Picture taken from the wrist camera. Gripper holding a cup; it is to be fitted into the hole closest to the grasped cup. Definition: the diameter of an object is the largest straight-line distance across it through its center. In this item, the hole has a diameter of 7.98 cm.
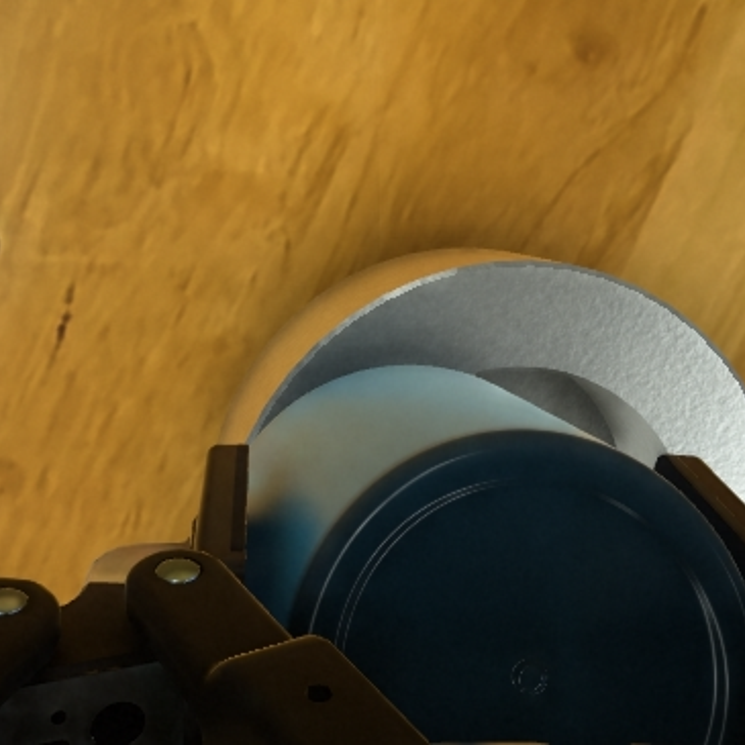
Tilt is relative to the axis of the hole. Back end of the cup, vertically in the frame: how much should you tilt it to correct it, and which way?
13.1°, down
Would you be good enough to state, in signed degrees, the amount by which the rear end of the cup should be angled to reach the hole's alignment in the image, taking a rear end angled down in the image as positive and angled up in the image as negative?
+13.1°
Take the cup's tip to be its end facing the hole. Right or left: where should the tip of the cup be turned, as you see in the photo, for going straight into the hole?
left
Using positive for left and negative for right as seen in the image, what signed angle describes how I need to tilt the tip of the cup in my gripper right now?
4.6°
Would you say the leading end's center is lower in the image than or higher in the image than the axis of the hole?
higher
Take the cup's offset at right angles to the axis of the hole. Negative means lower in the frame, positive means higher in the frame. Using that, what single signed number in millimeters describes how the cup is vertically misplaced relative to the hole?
+4.3 mm
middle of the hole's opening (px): (512, 552)
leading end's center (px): (411, 567)
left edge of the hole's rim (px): (326, 562)
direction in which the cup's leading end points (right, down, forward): [-0.06, 0.11, 0.99]
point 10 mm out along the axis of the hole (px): (529, 569)
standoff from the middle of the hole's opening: 15.8 mm
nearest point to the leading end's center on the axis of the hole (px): (539, 580)
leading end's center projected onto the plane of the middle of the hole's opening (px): (392, 538)
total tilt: 13.9°
